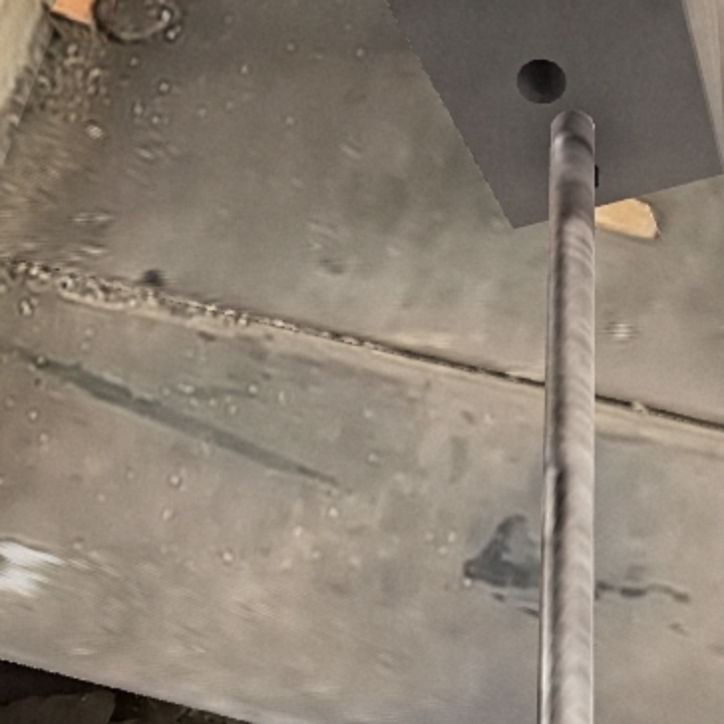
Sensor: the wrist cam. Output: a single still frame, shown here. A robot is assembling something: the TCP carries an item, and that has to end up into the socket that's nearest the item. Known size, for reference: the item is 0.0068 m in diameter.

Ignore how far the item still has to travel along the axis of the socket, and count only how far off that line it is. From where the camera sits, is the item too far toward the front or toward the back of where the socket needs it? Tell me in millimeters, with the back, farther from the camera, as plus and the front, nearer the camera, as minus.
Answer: -4.8 mm
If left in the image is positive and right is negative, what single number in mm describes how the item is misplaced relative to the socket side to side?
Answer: -5.2 mm
